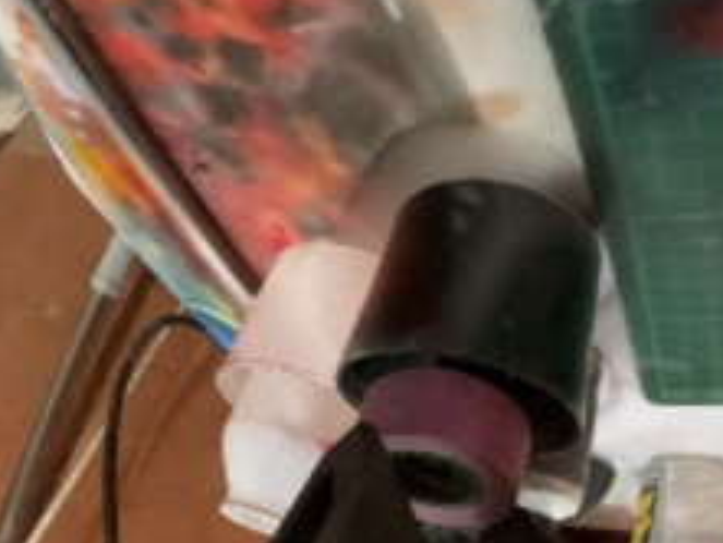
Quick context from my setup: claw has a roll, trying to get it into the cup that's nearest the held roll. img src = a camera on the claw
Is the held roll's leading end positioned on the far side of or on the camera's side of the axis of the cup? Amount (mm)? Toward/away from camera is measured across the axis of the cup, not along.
Hard to tell from this view: somewhere between 10.0 mm to the camera's side and 1.0 mm to the far side. A closer look or another angle would help.
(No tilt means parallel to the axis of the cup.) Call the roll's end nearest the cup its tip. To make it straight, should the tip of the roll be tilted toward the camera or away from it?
The tip should be tilted 12.5° toward the camera.
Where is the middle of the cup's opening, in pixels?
(456, 412)
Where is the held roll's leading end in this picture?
(447, 421)
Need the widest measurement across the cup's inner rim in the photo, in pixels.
245 px
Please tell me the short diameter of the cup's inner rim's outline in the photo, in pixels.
91 px
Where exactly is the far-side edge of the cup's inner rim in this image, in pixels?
(446, 449)
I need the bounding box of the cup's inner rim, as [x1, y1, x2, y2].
[339, 352, 578, 457]
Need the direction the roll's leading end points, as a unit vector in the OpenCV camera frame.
[0.23, -0.58, 0.78]
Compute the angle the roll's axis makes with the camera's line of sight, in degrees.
56.7°
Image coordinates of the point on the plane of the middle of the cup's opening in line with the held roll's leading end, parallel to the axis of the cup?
(453, 399)
